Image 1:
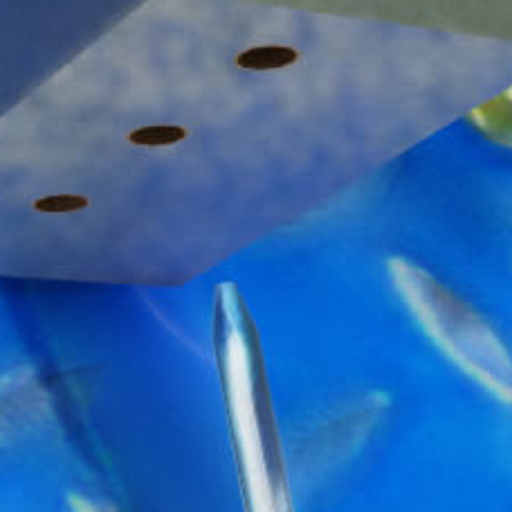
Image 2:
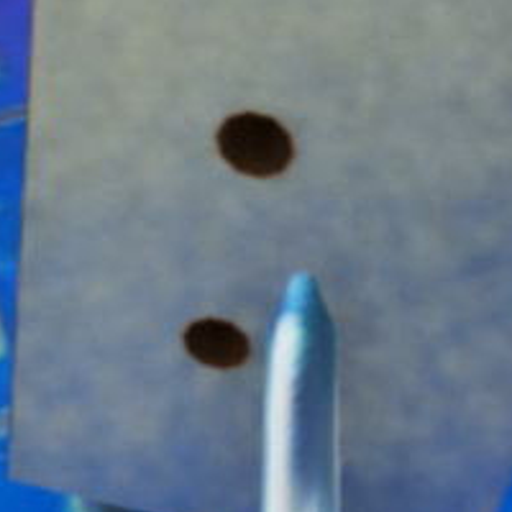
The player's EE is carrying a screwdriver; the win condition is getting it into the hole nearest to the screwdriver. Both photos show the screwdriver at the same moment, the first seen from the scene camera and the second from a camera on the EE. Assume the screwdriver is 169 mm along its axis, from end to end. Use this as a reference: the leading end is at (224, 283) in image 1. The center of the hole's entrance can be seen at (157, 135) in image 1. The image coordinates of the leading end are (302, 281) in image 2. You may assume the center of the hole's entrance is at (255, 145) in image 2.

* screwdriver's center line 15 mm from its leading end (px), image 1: (248, 404)
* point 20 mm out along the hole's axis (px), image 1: (177, 292)
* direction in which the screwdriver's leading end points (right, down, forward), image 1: [-0.20, -0.98, 0.08]
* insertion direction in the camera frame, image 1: [-0.13, -0.95, 0.28]
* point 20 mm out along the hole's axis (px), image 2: (216, 265)
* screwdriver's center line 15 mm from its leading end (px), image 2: (301, 413)
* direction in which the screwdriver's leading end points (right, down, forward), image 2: [0.00, -0.83, 0.55]
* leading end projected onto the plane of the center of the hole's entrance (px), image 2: (329, 170)
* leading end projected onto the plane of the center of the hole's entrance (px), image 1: (205, 142)

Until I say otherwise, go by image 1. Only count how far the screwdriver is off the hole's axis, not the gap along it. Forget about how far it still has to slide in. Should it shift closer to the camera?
Yes

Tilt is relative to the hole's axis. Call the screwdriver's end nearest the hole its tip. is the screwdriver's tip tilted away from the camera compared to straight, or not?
no

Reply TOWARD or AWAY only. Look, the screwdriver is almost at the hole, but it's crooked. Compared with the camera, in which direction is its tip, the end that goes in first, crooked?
TOWARD

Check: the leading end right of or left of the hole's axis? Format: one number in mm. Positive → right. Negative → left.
6

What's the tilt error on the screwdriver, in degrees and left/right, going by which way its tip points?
4° left

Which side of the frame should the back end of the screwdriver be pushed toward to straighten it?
Left

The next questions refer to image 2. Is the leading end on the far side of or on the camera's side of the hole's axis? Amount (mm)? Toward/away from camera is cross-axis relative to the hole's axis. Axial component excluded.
0 mm
